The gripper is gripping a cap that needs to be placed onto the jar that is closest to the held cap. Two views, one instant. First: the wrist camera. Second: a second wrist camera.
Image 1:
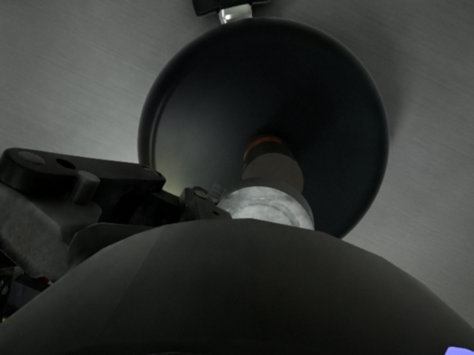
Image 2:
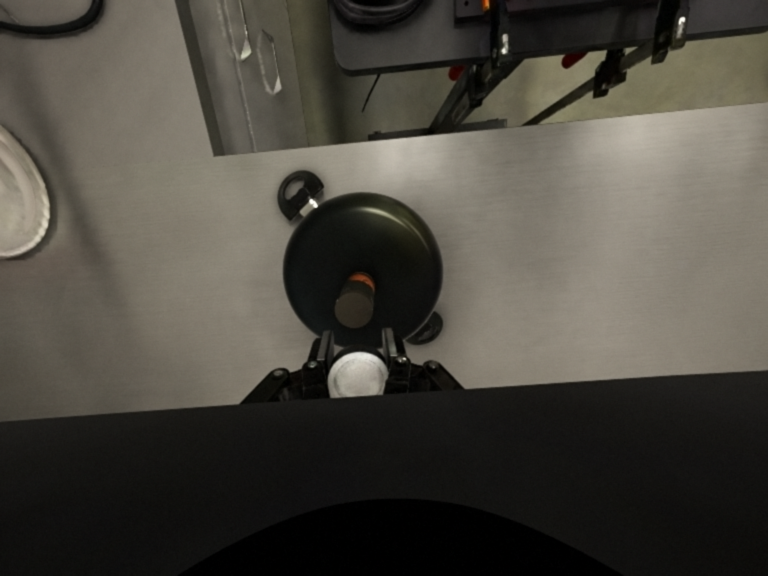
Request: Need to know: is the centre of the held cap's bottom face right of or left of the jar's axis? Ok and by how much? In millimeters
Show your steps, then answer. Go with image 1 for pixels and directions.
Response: Leading end at (262, 225), jar at (272, 183)
Gap along the axis ≈ 100.6 mm
Pushed straight on, it lands at (259, 168)
Its miss has a component of 13.8 px left
Scale that way ≈ 1.54 px/mm
Offset = 13.8 / 1.54 = 9.0 mm
Answer: 9.0 mm left
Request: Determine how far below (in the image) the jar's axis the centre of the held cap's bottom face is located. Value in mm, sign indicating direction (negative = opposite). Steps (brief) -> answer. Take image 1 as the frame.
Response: Leading end at (262, 225), jar at (272, 183)
Gap along the axis ≈ 100.6 mm
Pushed straight on, it lands at (259, 168)
Its miss has a component of 15.1 px up in the image
Scale that way ≈ 1.49 px/mm
Offset = 15.1 / 1.49 = 10.1 mm
Answer: -10.1
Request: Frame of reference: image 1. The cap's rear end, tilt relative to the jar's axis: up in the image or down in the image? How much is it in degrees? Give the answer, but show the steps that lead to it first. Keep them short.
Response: Leading end at (262, 225)
10 mm back along its center line: (259, 236)
If it were straight, that would be at (262, 235)
The difference has a component of 0.9 px down in the image
At about 2.48 px/mm, that's 0.9 / 2.48 = 0.4 mm
Its rear end leans asin(0.4 / 10) = 2° that way, so its leading end points up in the image
Answer: 2 degrees down
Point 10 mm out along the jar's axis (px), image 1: (273, 187)
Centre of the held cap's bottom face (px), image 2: (358, 371)
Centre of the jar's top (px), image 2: (353, 310)
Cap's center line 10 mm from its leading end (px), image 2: (358, 379)
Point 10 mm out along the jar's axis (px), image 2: (352, 314)
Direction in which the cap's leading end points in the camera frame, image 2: [-0.09, -0.21, 0.97]
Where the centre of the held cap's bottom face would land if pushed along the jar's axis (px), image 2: (365, 314)
